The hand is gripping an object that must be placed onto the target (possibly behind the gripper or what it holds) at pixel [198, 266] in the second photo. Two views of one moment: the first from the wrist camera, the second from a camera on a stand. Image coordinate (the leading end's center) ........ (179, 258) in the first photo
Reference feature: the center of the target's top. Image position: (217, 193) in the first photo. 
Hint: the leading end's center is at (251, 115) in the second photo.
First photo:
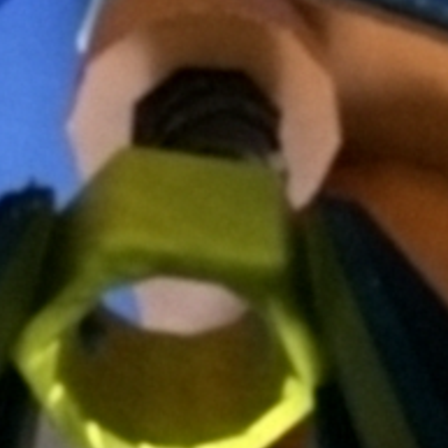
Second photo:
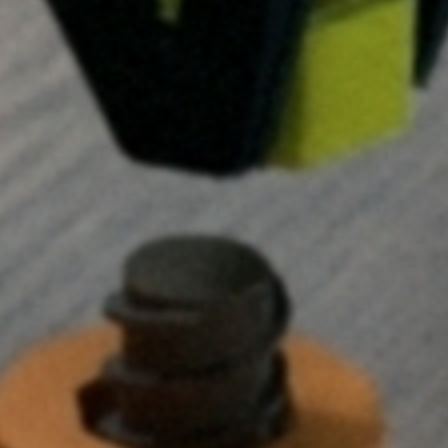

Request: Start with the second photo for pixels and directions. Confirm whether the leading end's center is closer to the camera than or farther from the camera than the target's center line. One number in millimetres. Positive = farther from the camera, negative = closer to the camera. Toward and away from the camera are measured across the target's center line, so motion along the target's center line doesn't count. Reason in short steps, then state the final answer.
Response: The second photo: leading end at (251, 115), target at (198, 266)
The first photo: leading end at (179, 258), target at (217, 193)
Let g be the gap along the axis, d the offset away from the second photo's camera, and s the offset to the right in the second photo
s ≈ 5.1 mm
In the second photo it looks 16.2 mm out along the axis: 0.89 g + 0.46 d = 16.2
In the first photo it looks -5.2 mm across the axis (right is positive): -0.89 d - 0.46 s = -5.2
Solving: g = 16.5 mm, d = 3.2 mm
So: 3.2
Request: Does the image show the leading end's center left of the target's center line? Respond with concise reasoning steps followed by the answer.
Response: Leading end at (251, 115), target at (198, 266)
Gap along the axis ≈ 16.5 mm
Pushed straight on, it lands at (246, 253)
Its miss has a component of 47.9 px right
Scale that way ≈ 9.38 px/mm
Offset = 47.9 / 9.38 = 5.1 mm
So: no
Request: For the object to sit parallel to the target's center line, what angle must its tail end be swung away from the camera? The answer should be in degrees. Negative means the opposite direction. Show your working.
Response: Leading end at (251, 115)
10 mm back along its center line: (254, 27)
If it were straight, that would be at (255, 30)
The difference has a component of 3.3 px farther from the camera
At about 4.11 px/mm, that's 3.3 / 4.11 = 0.8 mm
Its tail end leans asin(0.8 / 10) = 5° that way, so its leading end points closer to the camera
So: -5
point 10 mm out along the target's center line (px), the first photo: (222, 239)
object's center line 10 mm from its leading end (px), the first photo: (175, 323)
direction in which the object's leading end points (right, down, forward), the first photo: [0.01, -0.42, 0.91]
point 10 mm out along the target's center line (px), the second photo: (201, 182)
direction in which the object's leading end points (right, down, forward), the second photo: [-0.02, 0.93, 0.37]
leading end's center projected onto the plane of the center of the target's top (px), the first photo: (177, 178)
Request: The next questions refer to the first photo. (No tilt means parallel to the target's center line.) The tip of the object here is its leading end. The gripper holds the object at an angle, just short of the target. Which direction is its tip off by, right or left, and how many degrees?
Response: Right, 4 degrees
